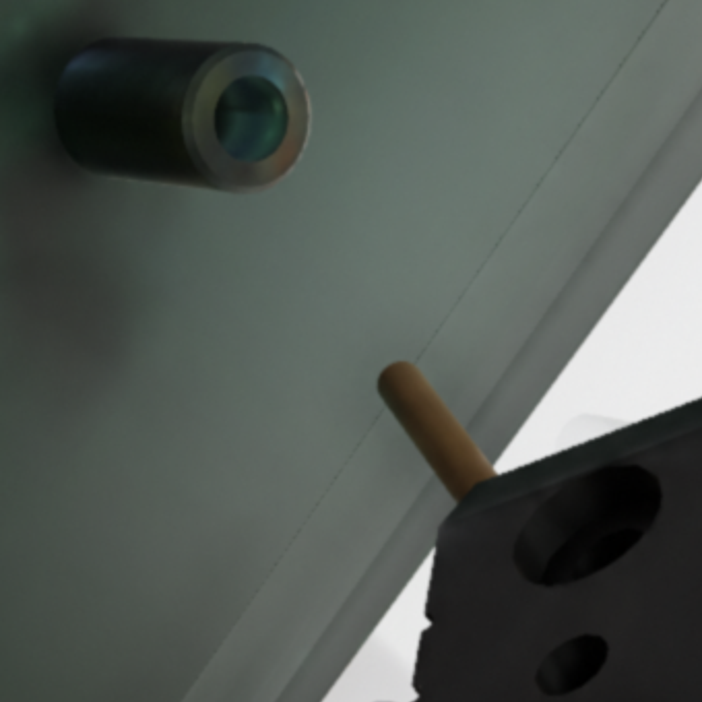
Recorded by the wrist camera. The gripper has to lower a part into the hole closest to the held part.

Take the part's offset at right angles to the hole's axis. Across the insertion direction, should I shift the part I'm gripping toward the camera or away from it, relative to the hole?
I should shift it toward the camera.
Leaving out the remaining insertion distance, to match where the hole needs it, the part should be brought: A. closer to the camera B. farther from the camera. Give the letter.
A
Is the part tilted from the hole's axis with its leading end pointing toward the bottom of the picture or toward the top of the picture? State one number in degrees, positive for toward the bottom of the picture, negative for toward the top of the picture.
-18
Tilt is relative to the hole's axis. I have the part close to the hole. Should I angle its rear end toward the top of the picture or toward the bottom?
Top
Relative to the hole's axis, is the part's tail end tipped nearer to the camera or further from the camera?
nearer
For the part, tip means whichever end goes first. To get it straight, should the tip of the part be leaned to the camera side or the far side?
Lean it 15° to the camera side.
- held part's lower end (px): x=398, y=380
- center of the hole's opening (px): x=251, y=118
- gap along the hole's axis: 5 mm
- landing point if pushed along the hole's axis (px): x=347, y=371
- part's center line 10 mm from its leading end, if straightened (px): x=512, y=402
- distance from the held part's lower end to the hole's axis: 15 mm
